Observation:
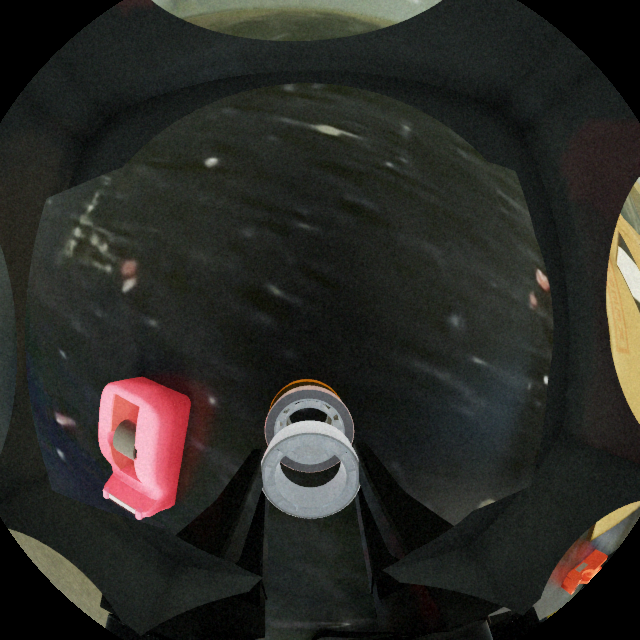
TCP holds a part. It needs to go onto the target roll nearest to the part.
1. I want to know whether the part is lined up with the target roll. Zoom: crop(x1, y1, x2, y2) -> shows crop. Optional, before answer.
crop(220, 380, 390, 550)
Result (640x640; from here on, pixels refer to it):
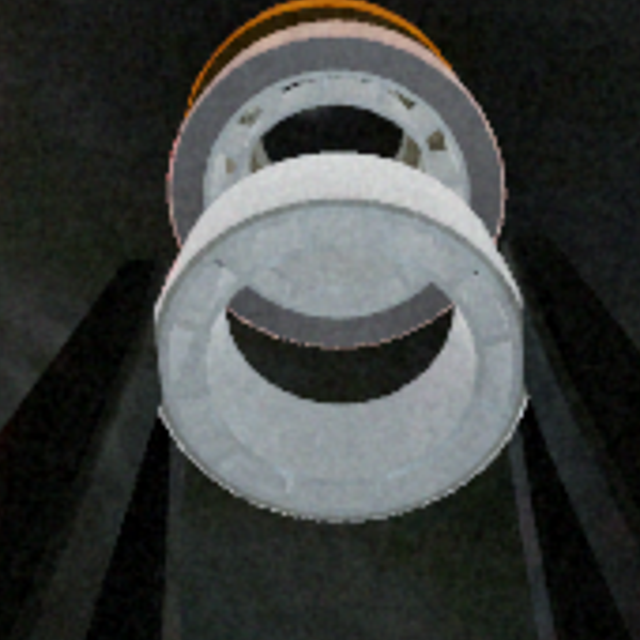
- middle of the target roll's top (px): [336, 198]
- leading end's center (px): [339, 307]
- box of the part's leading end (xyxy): [174, 152, 505, 444]
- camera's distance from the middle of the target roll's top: 13.0 cm
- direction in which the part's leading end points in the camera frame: [-0.04, 0.16, 0.99]
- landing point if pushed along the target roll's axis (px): [339, 249]
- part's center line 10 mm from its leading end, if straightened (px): [340, 343]

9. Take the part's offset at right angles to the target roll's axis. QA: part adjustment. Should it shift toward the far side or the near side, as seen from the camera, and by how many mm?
Near side, 7.2 mm

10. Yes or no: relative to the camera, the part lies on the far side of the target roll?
Yes
